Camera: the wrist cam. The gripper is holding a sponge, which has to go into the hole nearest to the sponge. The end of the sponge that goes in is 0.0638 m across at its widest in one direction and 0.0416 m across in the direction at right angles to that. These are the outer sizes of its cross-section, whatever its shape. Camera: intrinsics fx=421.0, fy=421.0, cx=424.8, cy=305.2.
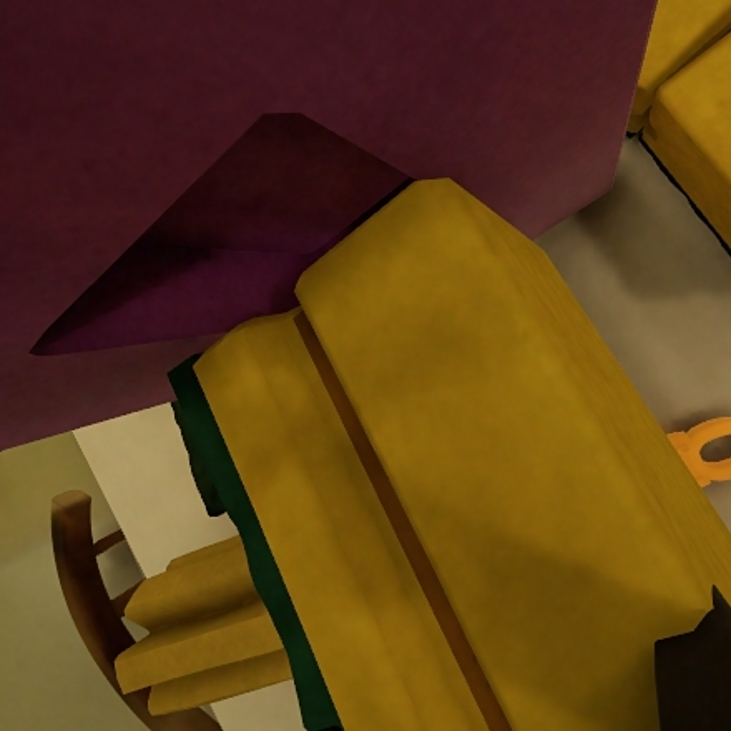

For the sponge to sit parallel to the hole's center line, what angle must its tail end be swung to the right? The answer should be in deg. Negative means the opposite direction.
+1
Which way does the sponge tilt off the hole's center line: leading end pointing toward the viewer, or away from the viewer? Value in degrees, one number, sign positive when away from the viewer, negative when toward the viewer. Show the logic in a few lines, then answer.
If it were straight, the sponge would be seen about 79° from end-on
It's seen about 74° from end-on
Its tail end leans 79 - 74 = 5° toward the viewer, so its leading end points away from the viewer
=> +5
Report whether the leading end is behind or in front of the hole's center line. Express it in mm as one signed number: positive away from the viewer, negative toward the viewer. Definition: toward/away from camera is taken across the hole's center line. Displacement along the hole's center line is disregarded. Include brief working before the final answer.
Leading end at [406, 289], hole at [325, 266]
Gap along the axis ≈ 9.1 mm
Pushed straight in, it lands at [380, 244]
Its miss has a component of 6.8 px away from the viewer
Scale that way ≈ 1.96 px/mm
Offset = 6.8 / 1.96 = 3.5 mm
=> +3.5
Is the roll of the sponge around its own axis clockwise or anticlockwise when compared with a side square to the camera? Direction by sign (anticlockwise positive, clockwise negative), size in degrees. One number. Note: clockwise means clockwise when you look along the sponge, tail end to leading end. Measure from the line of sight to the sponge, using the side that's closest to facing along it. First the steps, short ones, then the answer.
Across its leading end, its midline runs from [325, 346] to [504, 219]
Square to the camera, that would run from [303, 346] to [507, 232]
So it's rolled about 22° anticlockwise
=> +22
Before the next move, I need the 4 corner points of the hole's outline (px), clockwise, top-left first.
[274, 97], [481, 217], [340, 316], [14, 362]
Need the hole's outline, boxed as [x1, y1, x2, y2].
[14, 97, 481, 362]
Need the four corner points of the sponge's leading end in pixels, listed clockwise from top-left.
[160, 369], [417, 149], [539, 245], [403, 335]
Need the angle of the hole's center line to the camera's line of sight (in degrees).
71°
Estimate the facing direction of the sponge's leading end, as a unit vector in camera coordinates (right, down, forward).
[-0.48, -0.85, 0.22]
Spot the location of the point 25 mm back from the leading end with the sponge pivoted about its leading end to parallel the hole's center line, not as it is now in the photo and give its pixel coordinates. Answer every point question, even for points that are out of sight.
[481, 420]
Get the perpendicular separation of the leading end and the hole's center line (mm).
10.3 mm
